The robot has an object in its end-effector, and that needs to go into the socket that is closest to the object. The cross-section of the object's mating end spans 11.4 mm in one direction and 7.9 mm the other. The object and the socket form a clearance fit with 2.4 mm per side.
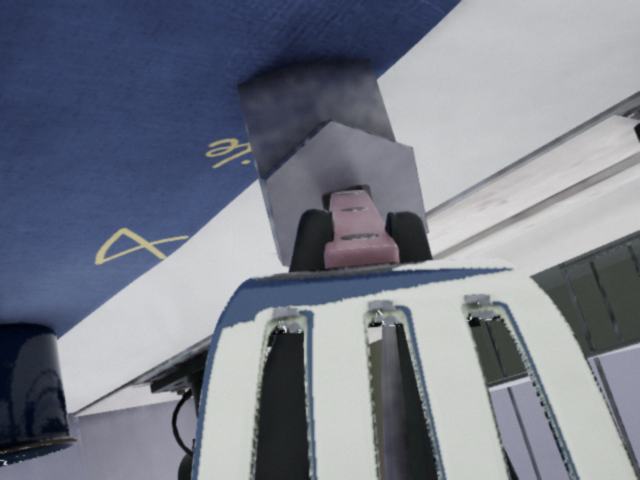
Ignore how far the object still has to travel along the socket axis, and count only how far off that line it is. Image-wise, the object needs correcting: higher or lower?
Lower
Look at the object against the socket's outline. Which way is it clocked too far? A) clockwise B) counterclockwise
A
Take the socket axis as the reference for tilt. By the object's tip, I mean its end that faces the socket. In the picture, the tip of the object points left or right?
right
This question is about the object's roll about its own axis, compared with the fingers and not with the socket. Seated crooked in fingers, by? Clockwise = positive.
-5°
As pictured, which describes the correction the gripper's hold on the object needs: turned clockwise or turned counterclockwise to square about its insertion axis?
It needs to be turned clockwise.
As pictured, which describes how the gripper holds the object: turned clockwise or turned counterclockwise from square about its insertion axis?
It's held turned counterclockwise from square.
